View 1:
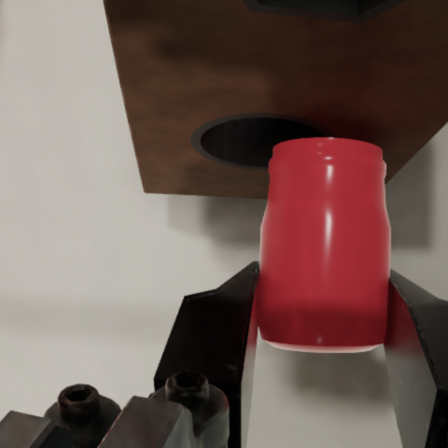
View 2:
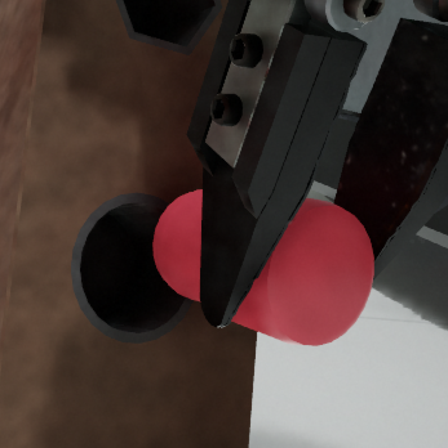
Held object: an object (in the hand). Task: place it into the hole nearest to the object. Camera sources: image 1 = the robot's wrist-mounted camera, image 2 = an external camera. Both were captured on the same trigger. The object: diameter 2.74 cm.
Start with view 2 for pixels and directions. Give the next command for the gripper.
Swing the object's rear end 9° toward the top of the picture, pivoting on its leading end. Move the object 5.8 mm toward the bottom of the picture and 13.5 mm to the near side. Then push it straight in.
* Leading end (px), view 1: (327, 150)
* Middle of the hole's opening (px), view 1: (264, 144)
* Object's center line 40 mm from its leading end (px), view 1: (322, 337)
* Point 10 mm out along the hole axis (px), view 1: (263, 186)
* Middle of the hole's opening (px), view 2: (138, 267)
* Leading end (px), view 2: (197, 242)
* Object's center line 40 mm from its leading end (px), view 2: (321, 275)
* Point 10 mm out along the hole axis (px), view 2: (162, 268)
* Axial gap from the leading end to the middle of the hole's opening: 3.3 mm
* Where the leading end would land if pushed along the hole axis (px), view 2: (188, 242)
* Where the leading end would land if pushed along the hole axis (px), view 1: (327, 136)
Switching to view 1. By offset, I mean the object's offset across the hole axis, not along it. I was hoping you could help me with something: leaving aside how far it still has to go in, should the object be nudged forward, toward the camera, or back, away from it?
back
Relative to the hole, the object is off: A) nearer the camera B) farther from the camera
A
